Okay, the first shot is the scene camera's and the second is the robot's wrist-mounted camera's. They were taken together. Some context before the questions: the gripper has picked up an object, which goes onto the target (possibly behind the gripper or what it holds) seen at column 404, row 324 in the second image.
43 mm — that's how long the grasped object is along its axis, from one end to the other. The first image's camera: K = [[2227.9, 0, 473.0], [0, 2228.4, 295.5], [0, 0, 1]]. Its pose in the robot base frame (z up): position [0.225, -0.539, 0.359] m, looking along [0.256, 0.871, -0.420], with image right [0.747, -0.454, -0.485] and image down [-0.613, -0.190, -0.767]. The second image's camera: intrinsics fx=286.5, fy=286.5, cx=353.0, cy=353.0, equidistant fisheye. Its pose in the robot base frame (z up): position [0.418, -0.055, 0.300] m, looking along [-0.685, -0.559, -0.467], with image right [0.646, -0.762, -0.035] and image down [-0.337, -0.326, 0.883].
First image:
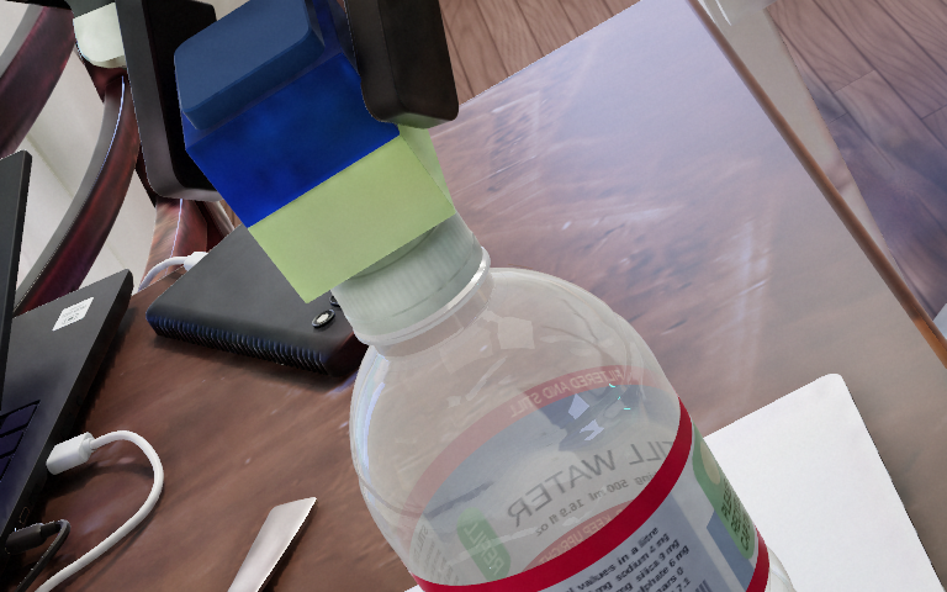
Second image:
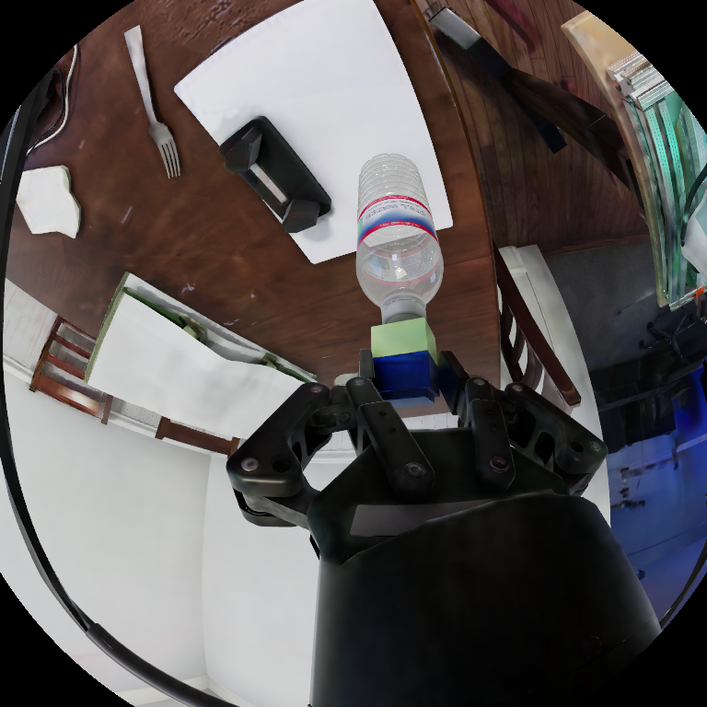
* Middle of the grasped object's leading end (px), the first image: (369, 215)
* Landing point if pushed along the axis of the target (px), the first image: (384, 239)
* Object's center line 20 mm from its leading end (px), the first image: (311, 137)
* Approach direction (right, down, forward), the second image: [0.03, -0.88, 0.47]
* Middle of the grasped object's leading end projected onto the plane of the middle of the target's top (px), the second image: (404, 324)
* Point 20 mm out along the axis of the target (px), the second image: (406, 353)
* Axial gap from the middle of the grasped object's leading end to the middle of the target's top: 6 mm
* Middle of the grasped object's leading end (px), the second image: (404, 332)

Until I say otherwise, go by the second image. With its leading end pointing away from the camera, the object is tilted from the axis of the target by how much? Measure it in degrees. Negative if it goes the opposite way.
-8
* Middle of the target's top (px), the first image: (385, 238)

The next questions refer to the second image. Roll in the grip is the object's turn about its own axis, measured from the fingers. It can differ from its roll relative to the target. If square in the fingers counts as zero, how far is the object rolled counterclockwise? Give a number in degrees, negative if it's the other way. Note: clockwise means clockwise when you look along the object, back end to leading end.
26
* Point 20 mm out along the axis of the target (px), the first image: (330, 152)

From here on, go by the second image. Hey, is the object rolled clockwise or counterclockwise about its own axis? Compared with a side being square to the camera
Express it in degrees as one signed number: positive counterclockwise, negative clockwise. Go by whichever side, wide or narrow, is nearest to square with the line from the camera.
15

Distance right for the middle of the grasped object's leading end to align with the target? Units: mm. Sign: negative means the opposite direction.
0
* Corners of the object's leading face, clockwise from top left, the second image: (370, 326), (424, 316), (435, 337), (388, 345)
